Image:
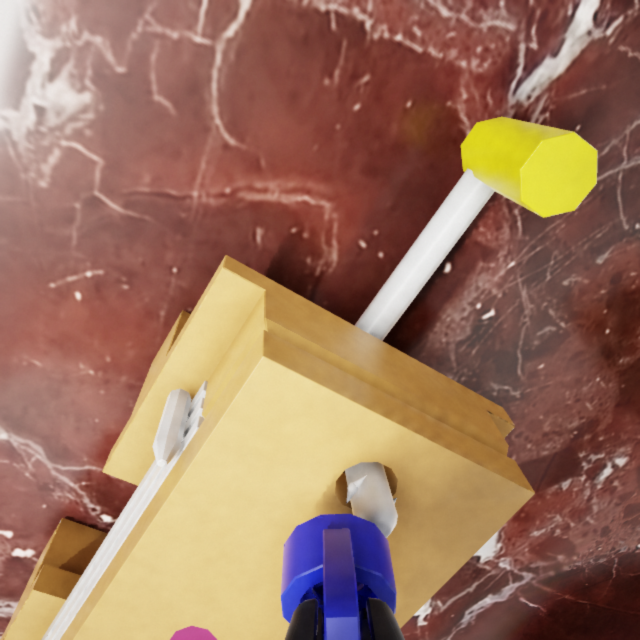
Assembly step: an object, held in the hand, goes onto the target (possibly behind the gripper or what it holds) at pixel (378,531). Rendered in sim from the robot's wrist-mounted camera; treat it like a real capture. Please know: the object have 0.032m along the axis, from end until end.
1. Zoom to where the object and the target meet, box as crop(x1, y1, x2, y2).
crop(230, 470, 400, 640)
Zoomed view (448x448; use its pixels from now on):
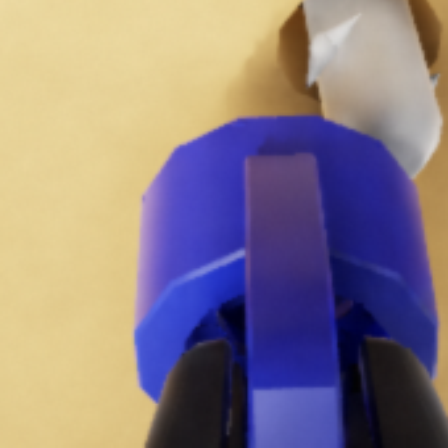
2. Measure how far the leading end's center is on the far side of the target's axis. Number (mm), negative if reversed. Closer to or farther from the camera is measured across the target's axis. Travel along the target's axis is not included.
0.6
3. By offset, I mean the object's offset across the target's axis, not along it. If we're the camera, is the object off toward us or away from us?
away from us
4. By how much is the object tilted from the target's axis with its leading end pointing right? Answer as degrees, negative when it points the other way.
4
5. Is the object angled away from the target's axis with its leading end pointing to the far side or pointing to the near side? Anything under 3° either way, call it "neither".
neither
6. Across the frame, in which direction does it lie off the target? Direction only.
left
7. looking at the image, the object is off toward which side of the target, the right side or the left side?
the left side
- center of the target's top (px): (392, 162)
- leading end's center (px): (280, 212)
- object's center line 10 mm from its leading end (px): (285, 328)
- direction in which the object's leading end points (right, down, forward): [-0.01, -0.43, 0.90]
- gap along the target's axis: 2.1 mm
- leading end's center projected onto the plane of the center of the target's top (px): (276, 190)
